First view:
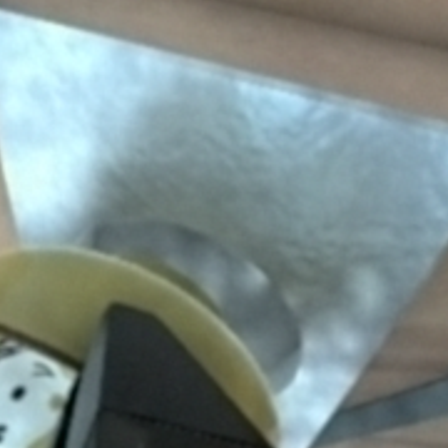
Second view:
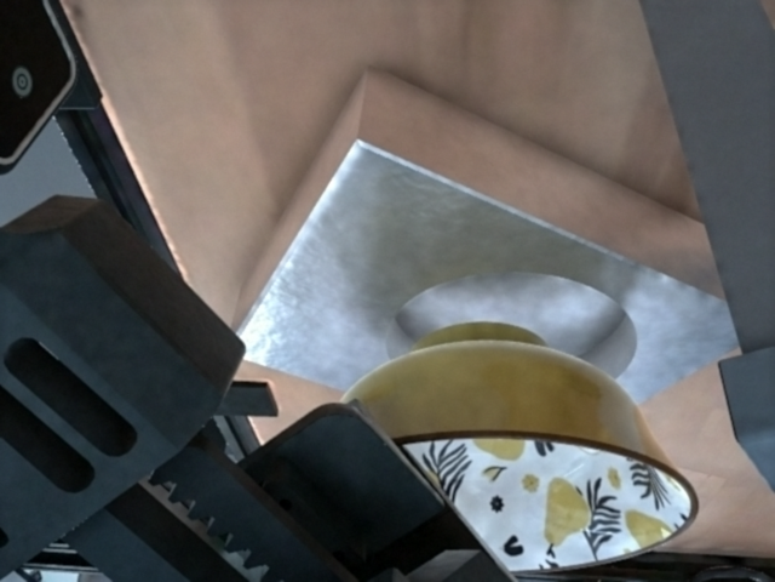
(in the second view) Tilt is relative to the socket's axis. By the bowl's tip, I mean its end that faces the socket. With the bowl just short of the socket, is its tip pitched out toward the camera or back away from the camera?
Out toward the camera
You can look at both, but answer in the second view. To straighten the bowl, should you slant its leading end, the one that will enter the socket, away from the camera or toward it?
away
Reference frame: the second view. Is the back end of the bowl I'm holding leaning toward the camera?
No.
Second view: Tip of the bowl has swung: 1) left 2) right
1
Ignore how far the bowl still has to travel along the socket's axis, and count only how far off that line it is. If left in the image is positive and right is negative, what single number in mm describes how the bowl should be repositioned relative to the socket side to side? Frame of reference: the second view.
-9.9 mm
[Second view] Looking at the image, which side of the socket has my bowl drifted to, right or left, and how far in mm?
Left, 9.9 mm
